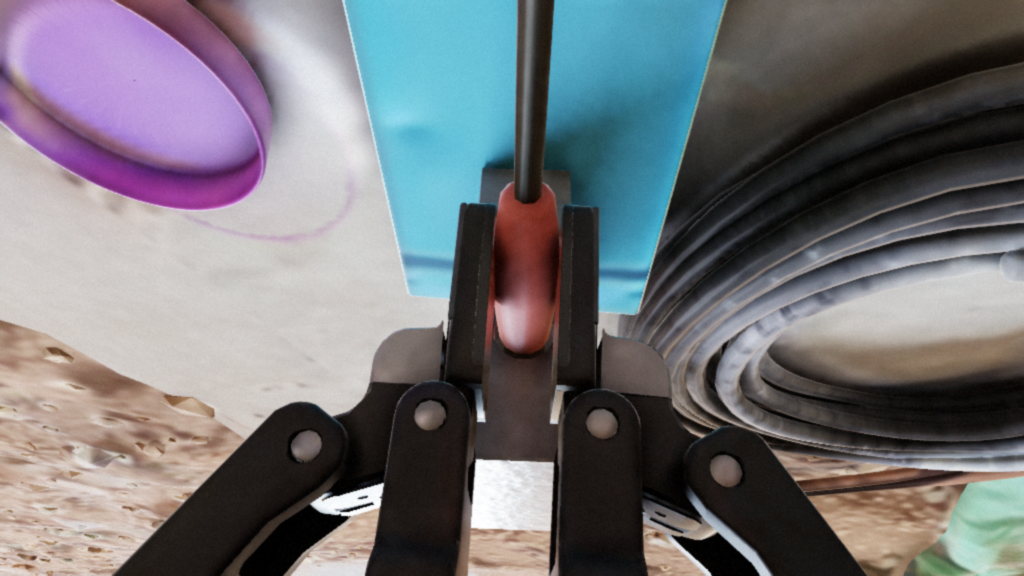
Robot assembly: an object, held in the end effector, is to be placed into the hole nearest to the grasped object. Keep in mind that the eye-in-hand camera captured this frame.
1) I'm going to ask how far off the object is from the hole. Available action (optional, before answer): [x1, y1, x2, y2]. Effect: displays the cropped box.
[360, 160, 620, 420]
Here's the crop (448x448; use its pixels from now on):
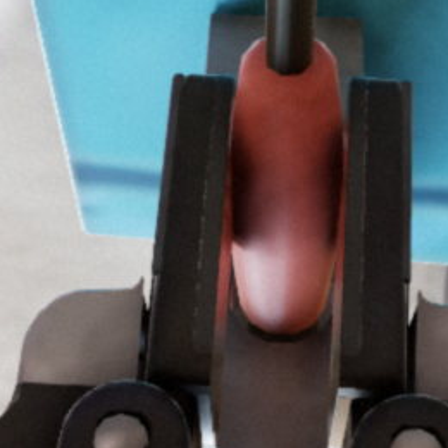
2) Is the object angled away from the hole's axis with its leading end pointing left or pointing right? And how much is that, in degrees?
0 degrees
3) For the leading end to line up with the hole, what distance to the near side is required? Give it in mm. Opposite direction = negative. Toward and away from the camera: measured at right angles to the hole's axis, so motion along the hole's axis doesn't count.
-2.4
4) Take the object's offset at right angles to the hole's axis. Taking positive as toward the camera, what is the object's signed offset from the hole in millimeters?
+2.4 mm
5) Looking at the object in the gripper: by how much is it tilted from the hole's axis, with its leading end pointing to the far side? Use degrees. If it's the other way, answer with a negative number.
0
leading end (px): [282, 303]
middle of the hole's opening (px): [282, 295]
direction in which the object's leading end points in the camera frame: [0.00, 0.56, 0.83]
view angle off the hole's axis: 30 degrees
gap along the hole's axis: 2.0 mm
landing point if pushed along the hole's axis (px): [282, 310]
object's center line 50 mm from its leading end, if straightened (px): [288, 62]
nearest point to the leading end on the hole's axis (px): [283, 288]
